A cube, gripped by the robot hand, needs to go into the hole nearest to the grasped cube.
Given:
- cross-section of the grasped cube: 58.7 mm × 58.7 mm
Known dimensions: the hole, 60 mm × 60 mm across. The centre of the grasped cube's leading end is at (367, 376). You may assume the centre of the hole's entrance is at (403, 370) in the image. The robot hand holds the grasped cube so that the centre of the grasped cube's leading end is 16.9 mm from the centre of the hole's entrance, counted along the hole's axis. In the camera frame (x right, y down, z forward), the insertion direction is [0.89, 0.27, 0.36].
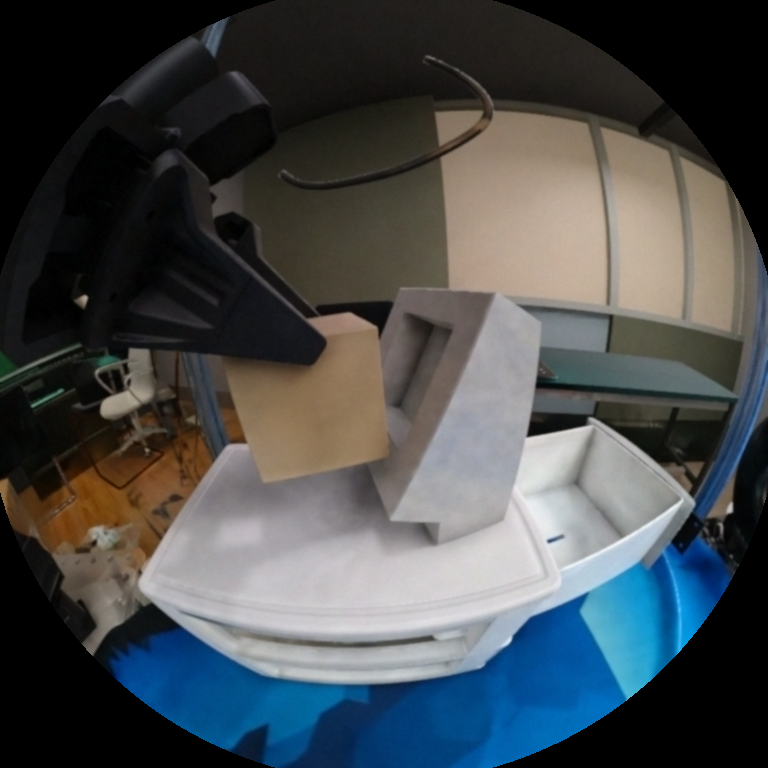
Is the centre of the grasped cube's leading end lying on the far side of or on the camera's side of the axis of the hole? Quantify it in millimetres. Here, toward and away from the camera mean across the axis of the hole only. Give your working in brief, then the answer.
Leading end at (367, 376), hole at (403, 370)
Gap along the axis ≈ 16.9 mm
Pushed straight in, it lands at (397, 385)
Its miss has a component of 1.3 px away from the camera
Scale that way ≈ 0.79 px/mm
Offset = 1.3 / 0.79 = 1.6 mm
Answer: Far side, 1.6 mm
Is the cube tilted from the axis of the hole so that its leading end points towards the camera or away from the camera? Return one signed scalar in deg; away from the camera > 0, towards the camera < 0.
-5
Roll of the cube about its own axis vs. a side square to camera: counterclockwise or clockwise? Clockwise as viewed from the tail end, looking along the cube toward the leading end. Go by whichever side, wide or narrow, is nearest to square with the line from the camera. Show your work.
Across its leading end, its midline runs from (360, 317) to (373, 426)
Square to the camera, that would run from (357, 319) to (378, 433)
So it's rolled about 20° clockwise
Answer: Clockwise
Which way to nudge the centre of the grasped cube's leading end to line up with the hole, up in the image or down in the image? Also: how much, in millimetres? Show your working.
Leading end at (367, 376), hole at (403, 370)
Gap along the axis ≈ 16.9 mm
Pushed straight in, it lands at (397, 385)
Its miss has a component of 15.9 px down in the image
Scale that way ≈ 1.93 px/mm
Offset = 15.9 / 1.93 = 8.2 mm
Answer: Up, 8.2 mm
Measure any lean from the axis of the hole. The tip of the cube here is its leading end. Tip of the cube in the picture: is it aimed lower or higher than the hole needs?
higher
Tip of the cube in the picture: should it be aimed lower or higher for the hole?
lower
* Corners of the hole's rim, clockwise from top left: (405, 311), (455, 324), (399, 451), (369, 400)
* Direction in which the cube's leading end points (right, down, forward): [0.95, -0.19, 0.24]
